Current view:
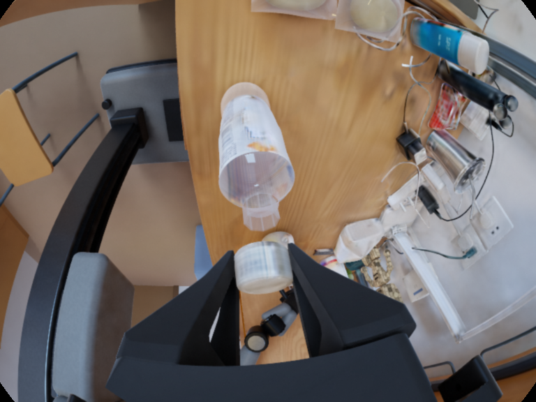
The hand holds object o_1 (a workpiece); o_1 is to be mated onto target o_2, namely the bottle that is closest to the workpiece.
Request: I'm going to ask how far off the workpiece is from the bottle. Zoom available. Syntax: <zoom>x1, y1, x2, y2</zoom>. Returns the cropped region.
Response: <zoom>180, 110, 360, 290</zoom>
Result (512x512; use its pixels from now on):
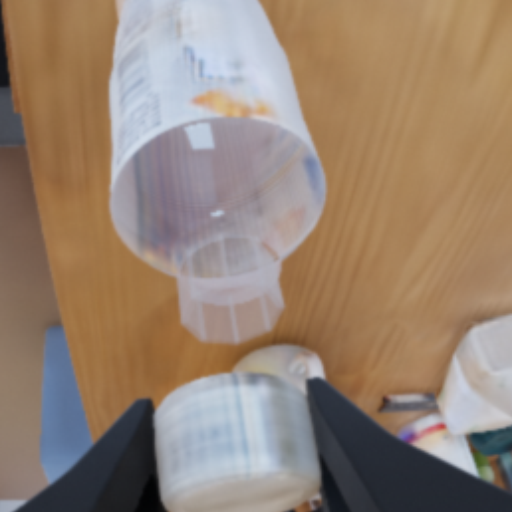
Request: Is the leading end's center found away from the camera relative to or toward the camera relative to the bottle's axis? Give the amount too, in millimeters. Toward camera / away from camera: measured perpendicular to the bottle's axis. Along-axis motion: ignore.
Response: toward, 11.2 mm
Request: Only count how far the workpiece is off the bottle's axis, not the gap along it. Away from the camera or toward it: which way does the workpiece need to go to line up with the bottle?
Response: away
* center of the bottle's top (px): (233, 315)
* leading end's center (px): (229, 405)
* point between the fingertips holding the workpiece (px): (232, 414)
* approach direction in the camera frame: [-0.15, -0.73, 0.66]
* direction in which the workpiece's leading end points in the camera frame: [-0.14, -0.75, 0.64]
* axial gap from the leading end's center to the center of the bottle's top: 29.4 mm
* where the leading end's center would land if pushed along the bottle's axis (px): (212, 287)
